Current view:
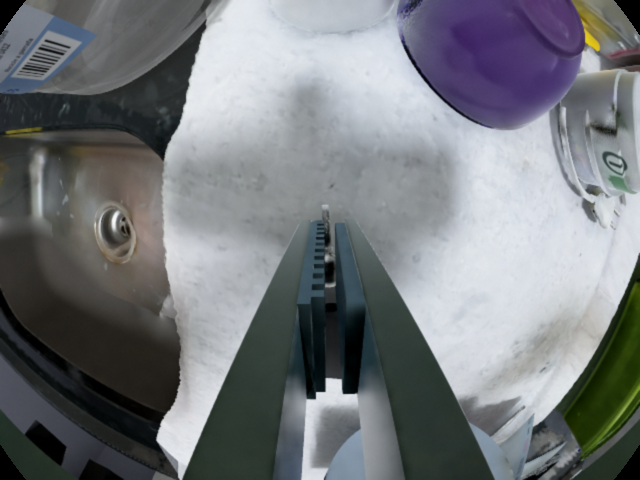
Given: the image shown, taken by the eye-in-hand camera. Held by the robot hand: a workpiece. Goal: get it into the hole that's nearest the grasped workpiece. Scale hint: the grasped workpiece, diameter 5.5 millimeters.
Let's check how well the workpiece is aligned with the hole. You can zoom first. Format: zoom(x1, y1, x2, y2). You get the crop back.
zoom(280, 170, 440, 330)
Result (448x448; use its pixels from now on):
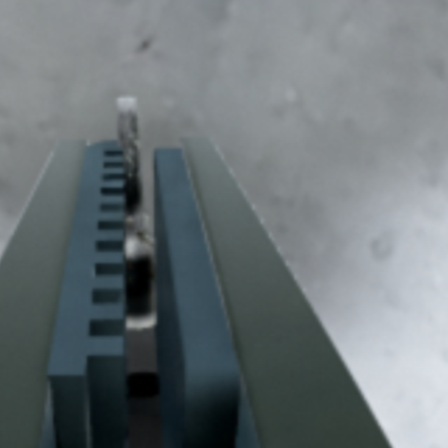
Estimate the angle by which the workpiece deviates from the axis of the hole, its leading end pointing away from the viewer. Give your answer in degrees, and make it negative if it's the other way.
2.6
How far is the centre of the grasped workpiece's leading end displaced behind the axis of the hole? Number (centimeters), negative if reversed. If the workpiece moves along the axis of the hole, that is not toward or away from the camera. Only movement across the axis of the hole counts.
0.19
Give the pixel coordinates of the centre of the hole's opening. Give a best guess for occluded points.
(141, 384)
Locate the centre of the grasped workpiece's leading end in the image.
(137, 323)
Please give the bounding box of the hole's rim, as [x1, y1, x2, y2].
[114, 371, 169, 398]
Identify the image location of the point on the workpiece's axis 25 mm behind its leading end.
(127, 114)
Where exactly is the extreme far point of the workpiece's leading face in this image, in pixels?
(136, 312)
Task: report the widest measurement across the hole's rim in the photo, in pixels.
54 px
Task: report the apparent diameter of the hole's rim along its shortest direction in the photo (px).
27 px
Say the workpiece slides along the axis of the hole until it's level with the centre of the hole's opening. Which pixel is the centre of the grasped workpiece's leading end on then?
(140, 376)
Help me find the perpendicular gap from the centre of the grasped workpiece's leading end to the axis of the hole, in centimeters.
0.19 cm
